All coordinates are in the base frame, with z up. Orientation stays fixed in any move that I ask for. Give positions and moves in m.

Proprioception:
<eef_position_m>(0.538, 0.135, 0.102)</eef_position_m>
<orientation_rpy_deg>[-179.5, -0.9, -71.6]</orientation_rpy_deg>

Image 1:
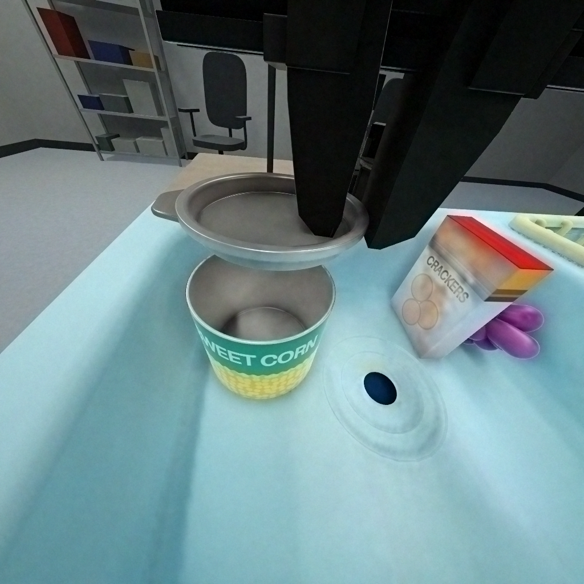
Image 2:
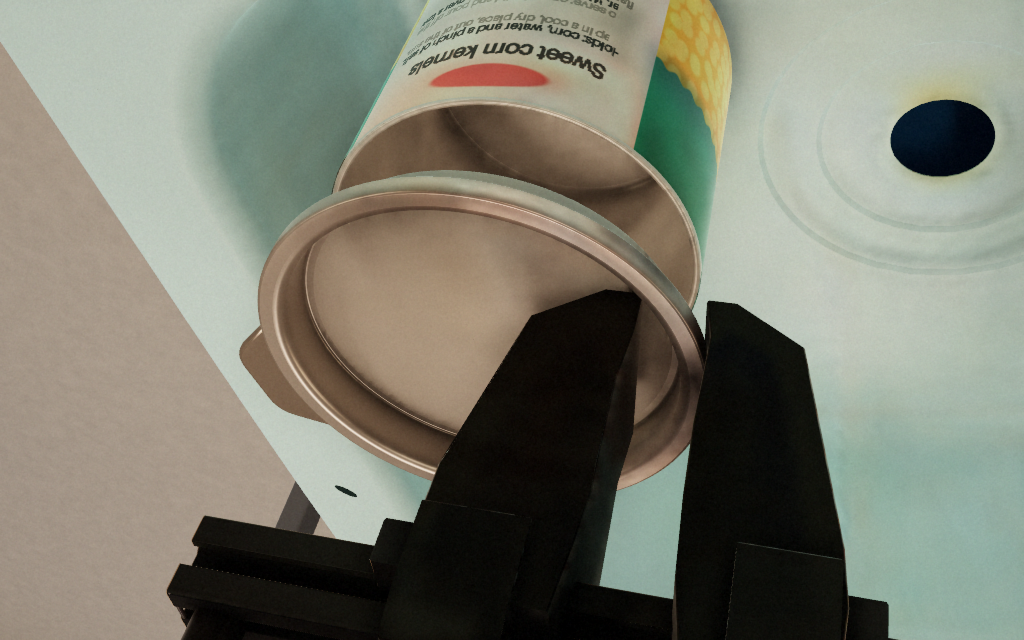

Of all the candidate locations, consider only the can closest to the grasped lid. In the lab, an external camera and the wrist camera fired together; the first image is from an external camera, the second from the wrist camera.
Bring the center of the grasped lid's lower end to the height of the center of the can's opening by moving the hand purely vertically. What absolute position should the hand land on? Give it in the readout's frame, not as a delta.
(0.538, 0.135, 0.081)
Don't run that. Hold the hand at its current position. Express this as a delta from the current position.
(0.000, 0.000, 0.000)
